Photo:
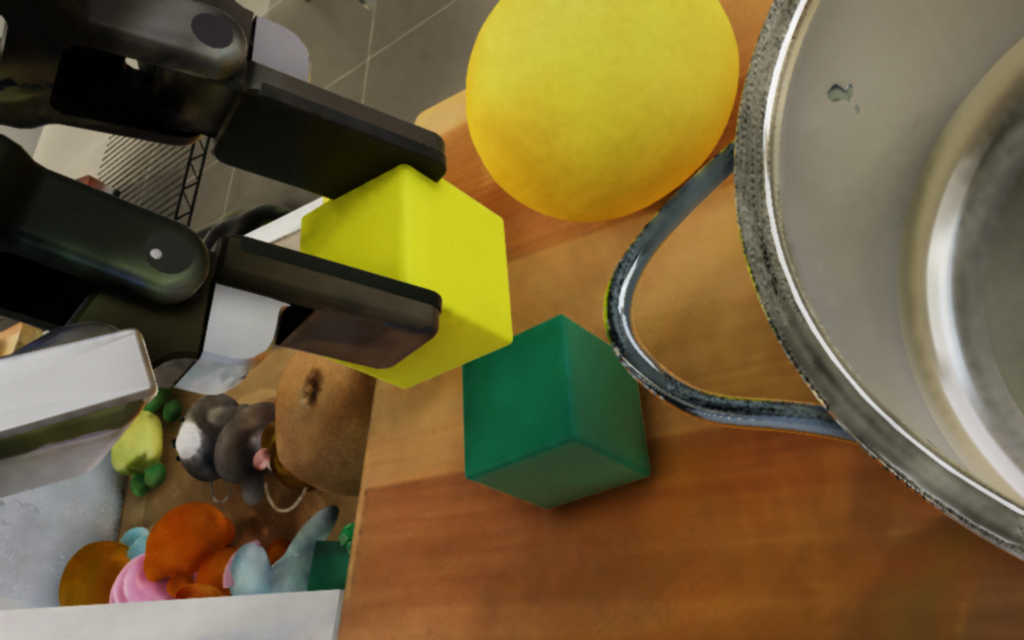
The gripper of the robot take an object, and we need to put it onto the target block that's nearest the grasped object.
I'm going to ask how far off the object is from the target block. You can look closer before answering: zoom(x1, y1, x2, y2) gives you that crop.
zoom(300, 80, 710, 490)
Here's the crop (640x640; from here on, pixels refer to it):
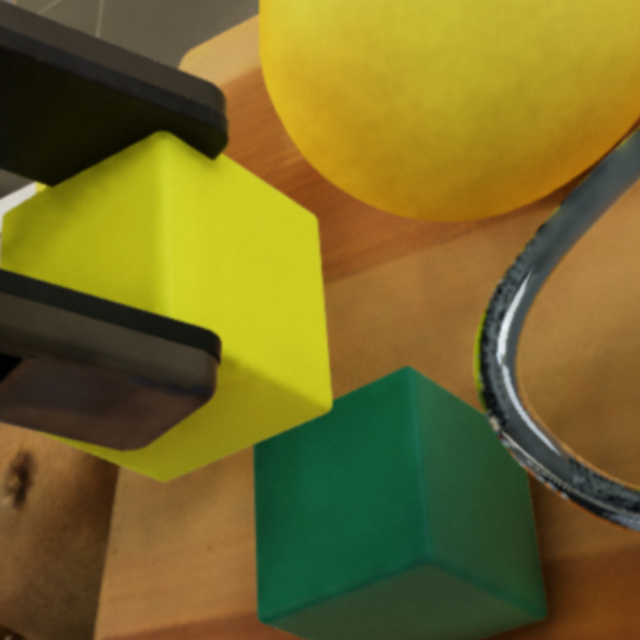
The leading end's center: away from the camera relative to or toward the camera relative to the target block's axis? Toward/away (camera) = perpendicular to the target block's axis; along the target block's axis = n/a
away
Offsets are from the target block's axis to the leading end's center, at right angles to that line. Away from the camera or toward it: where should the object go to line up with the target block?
Toward it
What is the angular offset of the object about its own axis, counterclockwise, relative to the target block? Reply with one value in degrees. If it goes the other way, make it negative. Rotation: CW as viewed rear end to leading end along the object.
-1.2
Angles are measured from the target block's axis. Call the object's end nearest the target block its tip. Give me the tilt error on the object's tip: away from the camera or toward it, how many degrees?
Away from the camera, 2.5°
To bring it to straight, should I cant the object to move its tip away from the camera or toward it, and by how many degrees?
Tip toward the camera, 2.5°
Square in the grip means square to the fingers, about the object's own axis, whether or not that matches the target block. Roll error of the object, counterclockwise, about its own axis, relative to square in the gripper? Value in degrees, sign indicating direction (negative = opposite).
5.0
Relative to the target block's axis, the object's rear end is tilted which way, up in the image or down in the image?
down
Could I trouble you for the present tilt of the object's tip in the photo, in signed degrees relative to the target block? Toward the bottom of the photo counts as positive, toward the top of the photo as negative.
-1.9°
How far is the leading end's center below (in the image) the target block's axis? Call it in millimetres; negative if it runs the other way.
-10.8
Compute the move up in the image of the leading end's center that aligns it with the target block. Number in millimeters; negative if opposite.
-10.8
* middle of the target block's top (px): (331, 492)
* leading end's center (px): (242, 351)
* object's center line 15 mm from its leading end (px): (161, 308)
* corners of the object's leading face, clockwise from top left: (161, 298), (320, 214), (337, 412), (163, 486)
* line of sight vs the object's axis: 48.7°
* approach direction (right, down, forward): [0.63, 0.38, 0.67]
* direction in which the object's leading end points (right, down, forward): [0.62, 0.34, 0.71]
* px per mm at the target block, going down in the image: 7.4
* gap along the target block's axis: 18.2 mm
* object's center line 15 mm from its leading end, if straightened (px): (160, 303)
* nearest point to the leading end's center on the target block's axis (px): (240, 445)
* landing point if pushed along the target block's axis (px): (329, 401)
